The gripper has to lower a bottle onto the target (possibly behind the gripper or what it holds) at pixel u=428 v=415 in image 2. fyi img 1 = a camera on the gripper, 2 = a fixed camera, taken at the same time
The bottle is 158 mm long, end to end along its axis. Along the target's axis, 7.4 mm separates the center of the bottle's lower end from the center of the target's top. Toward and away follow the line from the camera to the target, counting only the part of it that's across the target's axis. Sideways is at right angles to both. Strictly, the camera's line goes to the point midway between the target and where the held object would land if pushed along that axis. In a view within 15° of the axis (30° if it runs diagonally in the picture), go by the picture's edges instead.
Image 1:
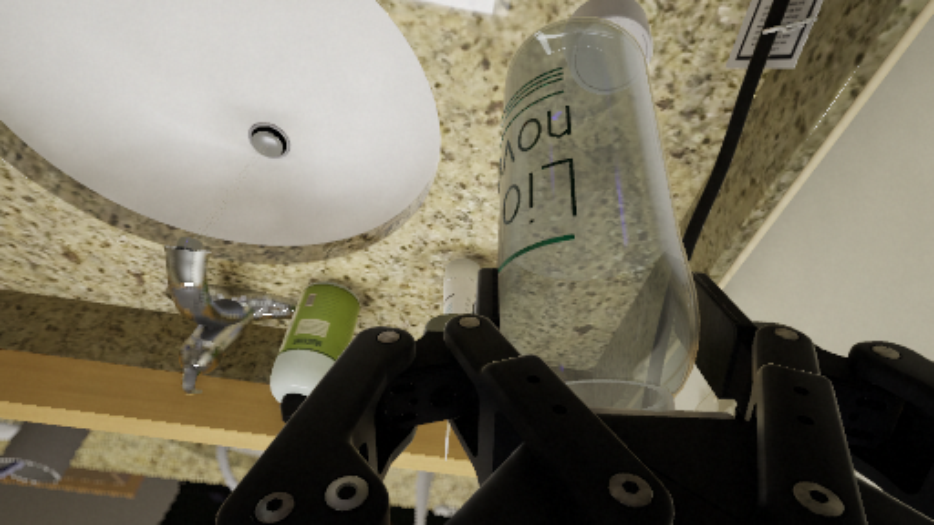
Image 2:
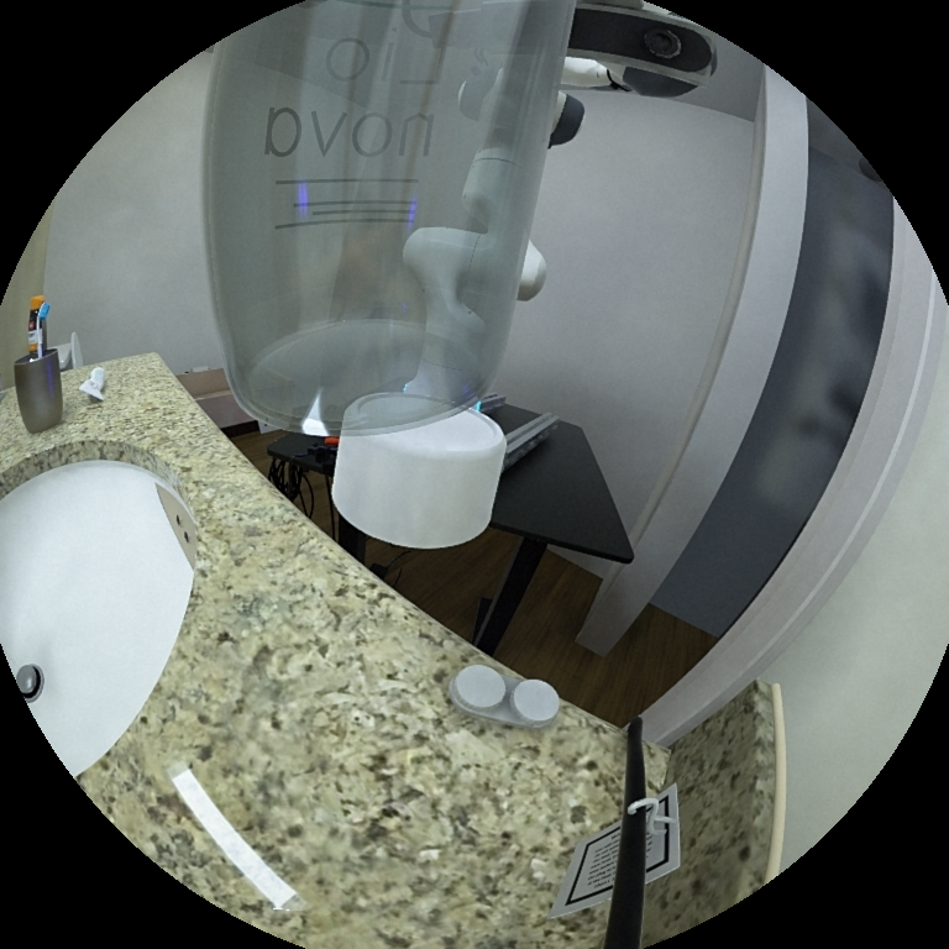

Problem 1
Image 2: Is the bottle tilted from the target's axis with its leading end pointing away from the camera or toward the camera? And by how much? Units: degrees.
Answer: away, 13°

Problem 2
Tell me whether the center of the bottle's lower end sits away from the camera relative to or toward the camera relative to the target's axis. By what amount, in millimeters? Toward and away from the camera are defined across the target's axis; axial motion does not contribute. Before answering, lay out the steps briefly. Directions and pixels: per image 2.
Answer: Image 2: leading end at [364, 364], target at [428, 415]
Image 1: leading end at [573, 74], target at [610, 57]
Let g be the gap along the axis, d the offset away from image 2's camera, and s the offset to the right in image 2
s ≈ -14.9 mm
In image 2 it looks 8.0 mm out along the axis: 0.95 g + 0.32 d + 0.04 s = 8.0
In image 1 it looks 0.5 mm out along the axis: 0.43 g - 0.9 d - 0.11 s = 0.5
Solving: g = 7.4 mm, d = 4.8 mm
So: away, 4.8 mm

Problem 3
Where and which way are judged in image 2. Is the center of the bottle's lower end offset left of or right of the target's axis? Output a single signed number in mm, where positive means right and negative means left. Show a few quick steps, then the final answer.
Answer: Leading end at [364, 364], target at [428, 415]
Gap along the axis ≈ 7.4 mm
Pushed straight on, it lands at [359, 397]
Its miss has a component of 71.0 px left
Scale that way ≈ 4.76 px/mm
Offset = 71.0 / 4.76 = 14.9 mm
So: -14.9

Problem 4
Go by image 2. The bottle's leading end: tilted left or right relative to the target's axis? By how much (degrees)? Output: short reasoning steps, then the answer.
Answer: Leading end at [364, 364]
50 mm back along its center line: [379, 115]
If it were straight, that would be at [420, 138]
The difference has a component of 37.2 px left
At about 5.34 px/mm, that's 37.2 / 5.34 = 7.0 mm
Its rear end leans asin(7.0 / 50) = 8° that way, so its leading end points right
So: right, 8°
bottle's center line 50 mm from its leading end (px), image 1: [581, 171]
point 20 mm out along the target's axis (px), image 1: [617, 80]
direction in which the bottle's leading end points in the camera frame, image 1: [0.05, -0.87, 0.49]
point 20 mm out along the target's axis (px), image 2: [450, 319]
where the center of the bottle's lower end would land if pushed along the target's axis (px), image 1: [572, 66]
